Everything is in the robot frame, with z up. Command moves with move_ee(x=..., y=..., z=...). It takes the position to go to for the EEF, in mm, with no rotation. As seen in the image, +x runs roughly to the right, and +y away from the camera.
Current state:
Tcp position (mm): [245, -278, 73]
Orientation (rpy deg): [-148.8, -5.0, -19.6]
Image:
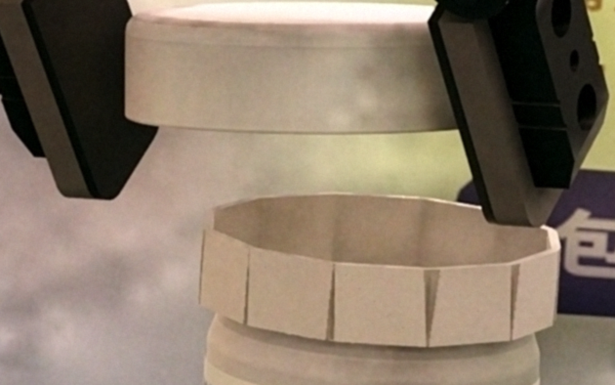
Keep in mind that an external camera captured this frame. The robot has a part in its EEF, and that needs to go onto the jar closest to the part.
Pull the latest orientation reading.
[-148.8, -5.0, -19.6]

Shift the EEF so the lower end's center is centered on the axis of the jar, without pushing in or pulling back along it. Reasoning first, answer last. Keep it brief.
Now at [245, -278, 73]
Move by [10, 1, 0]
x: 245 + 10 = 255
y: -278 + 1 = -277
z: 73 + 0 = 73
So: move_ee(x=255, y=-277, z=73)

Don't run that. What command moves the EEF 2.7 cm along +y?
move_ee(x=245, y=-251, z=73)
